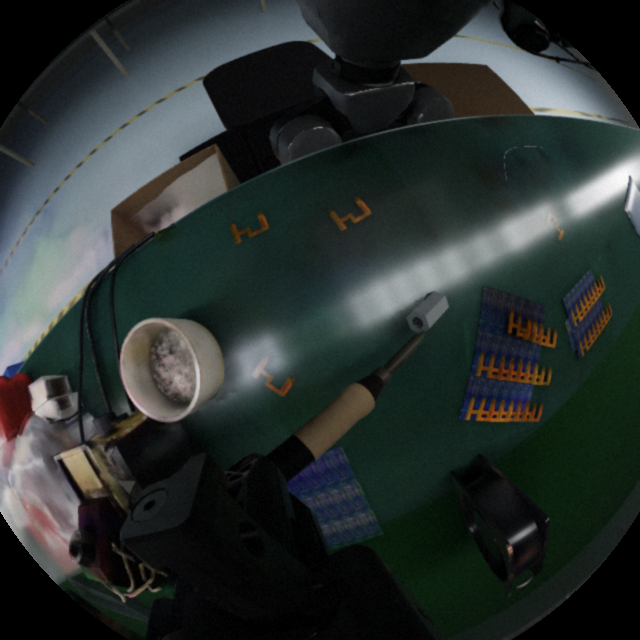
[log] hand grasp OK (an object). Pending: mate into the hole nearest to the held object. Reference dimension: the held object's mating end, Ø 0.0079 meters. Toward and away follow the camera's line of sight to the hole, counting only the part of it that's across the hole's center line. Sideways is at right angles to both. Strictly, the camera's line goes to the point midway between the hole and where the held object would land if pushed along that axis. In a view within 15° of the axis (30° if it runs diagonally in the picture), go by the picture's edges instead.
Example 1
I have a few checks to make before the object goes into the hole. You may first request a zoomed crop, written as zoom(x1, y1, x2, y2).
zoom(370, 300, 470, 400)
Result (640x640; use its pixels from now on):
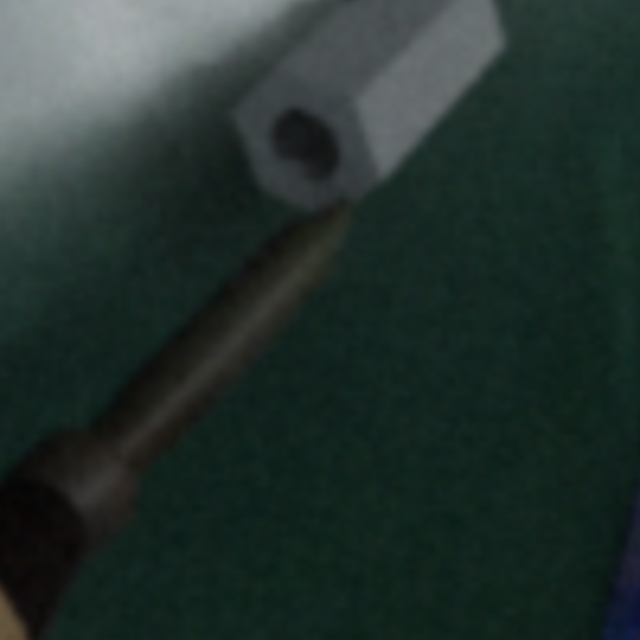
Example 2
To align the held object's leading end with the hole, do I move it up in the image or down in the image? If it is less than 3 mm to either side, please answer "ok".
Up
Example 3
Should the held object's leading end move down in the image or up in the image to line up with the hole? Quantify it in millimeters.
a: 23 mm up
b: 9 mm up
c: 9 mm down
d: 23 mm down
b
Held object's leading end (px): (350,201)
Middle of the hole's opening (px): (305,145)
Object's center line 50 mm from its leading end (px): (122,441)
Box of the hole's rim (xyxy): [271, 109, 339, 180]
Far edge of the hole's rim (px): (285,166)
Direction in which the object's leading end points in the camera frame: [0.71, -0.44, 0.56]
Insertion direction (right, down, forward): [0.73, -0.46, 0.51]
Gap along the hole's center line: 1 mm
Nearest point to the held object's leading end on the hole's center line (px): (299,150)
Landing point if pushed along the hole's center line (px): (356,195)
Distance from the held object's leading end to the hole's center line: 9 mm
